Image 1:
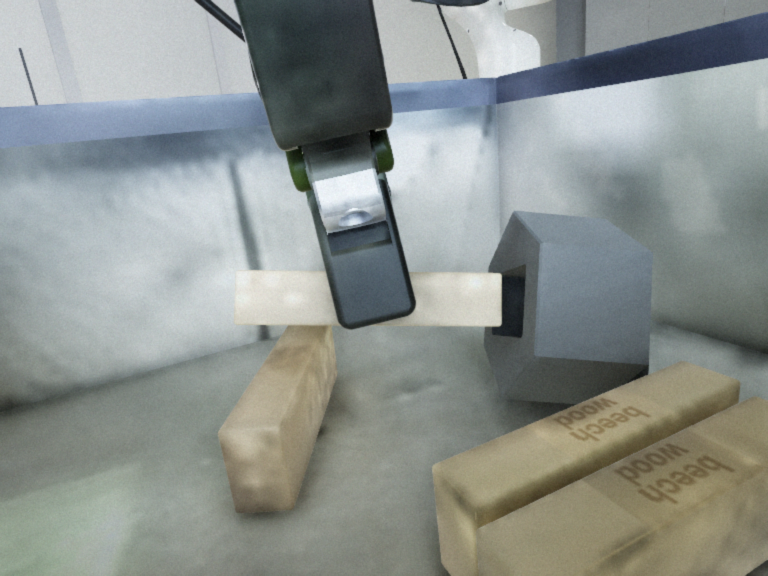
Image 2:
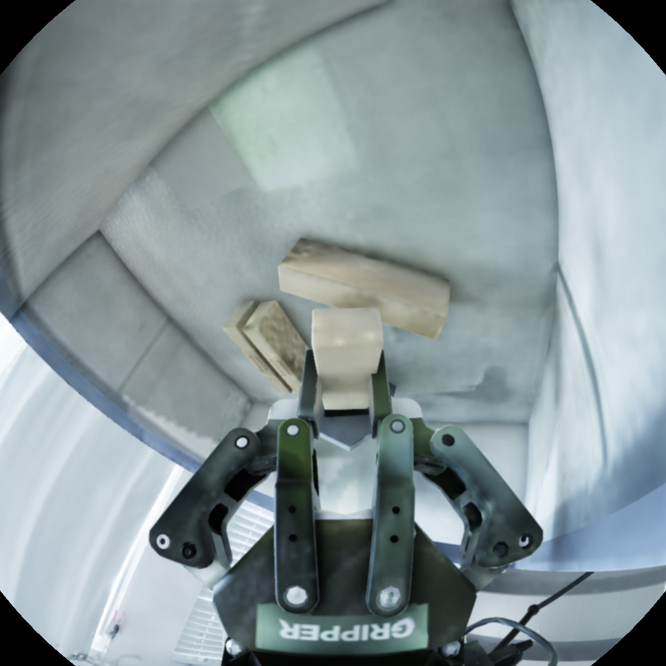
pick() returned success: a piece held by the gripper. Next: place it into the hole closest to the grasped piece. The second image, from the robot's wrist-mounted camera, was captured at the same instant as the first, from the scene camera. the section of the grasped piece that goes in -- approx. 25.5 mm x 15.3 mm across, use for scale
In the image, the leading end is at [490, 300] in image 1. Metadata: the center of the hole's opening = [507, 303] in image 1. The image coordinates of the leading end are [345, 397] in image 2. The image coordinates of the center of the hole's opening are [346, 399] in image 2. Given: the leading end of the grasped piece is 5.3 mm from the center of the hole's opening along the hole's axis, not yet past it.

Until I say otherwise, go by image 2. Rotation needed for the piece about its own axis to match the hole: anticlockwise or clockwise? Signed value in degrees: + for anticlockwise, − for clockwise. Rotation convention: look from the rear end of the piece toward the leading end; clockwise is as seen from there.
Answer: 2
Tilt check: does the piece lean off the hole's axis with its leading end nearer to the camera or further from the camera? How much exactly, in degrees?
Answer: 4° nearer
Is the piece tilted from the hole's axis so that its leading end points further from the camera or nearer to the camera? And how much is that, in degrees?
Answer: 4° nearer
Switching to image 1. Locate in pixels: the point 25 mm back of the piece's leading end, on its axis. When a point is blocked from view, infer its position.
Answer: [409, 298]
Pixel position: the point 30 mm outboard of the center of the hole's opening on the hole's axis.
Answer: [410, 295]
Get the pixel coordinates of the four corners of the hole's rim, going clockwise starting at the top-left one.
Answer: [495, 274], [526, 263], [522, 338], [491, 335]
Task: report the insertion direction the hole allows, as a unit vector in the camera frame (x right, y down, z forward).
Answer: [1.00, 0.08, 0.04]
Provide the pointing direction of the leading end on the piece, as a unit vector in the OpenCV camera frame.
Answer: [1.00, 0.02, 0.04]
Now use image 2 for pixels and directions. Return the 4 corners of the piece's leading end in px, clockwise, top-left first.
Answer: [324, 385], [366, 384], [368, 408], [324, 410]
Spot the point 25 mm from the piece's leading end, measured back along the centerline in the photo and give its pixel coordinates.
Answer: [345, 380]
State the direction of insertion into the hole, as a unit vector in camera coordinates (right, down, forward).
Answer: [0.06, 0.47, 0.88]
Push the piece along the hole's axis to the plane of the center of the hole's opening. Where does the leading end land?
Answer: [346, 399]
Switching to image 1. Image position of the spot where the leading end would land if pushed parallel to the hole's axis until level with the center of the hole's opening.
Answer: [507, 301]
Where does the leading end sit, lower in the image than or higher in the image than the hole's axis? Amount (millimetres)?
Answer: 0.4 mm higher
